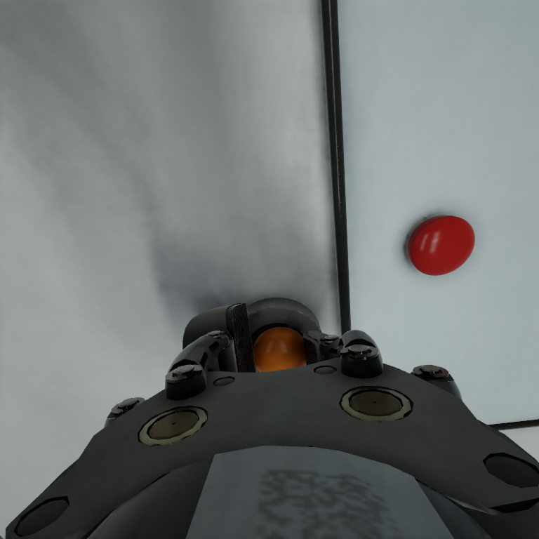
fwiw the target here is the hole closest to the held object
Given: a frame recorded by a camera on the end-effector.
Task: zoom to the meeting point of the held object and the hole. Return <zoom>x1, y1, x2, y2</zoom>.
<zoom>210, 300, 340, 430</zoom>
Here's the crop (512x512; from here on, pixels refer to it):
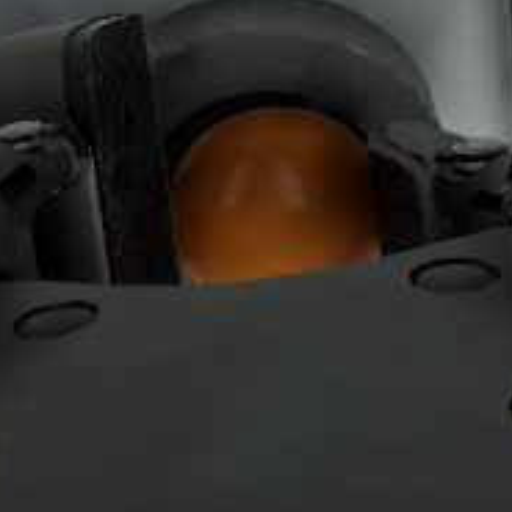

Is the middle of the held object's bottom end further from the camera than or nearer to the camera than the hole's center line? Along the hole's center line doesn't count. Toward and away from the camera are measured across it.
Nearer

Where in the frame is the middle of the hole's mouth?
x=264, y=190

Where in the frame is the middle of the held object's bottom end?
x=276, y=192

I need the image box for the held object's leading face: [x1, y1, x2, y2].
[171, 104, 380, 273]

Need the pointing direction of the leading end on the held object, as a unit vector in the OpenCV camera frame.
[-0.02, -0.39, 0.92]

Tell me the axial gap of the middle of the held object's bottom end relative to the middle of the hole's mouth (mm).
2.5

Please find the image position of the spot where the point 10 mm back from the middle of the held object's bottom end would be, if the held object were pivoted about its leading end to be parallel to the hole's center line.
x=280, y=241

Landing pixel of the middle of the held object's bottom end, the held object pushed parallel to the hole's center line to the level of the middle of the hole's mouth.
x=275, y=180
